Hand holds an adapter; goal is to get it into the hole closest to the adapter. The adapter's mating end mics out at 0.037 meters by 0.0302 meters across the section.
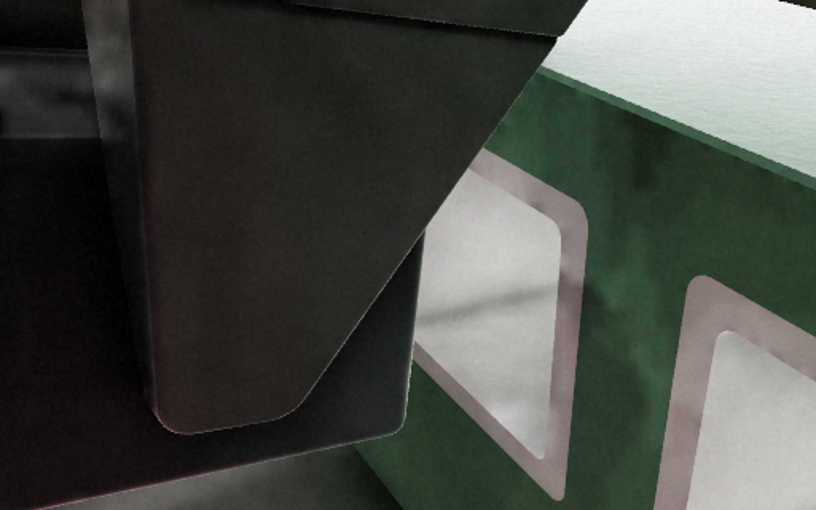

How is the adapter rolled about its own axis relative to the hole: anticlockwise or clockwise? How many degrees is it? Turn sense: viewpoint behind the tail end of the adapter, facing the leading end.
Anticlockwise, 1°
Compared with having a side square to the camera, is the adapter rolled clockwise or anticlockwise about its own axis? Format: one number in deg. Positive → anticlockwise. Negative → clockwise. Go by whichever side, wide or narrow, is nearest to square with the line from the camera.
-21
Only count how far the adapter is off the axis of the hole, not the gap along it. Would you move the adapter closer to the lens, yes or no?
No
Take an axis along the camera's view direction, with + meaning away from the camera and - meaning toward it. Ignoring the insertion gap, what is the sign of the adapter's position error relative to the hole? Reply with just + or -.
-
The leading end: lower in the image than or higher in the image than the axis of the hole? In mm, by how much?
Higher, 9.2 mm
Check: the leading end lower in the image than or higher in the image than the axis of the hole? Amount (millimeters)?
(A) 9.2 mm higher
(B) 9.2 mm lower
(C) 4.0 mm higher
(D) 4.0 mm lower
A
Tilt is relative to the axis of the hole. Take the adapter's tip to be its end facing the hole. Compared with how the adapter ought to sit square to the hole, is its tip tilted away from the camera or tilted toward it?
Away from the camera
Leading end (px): [341, 232]
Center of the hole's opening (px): [467, 286]
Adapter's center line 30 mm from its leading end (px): [31, 255]
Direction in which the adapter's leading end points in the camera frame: [0.82, -0.12, 0.56]
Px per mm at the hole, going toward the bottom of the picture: 7.9
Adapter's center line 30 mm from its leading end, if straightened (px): [35, 293]
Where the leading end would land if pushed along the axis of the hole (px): [486, 204]
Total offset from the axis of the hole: 13.1 mm
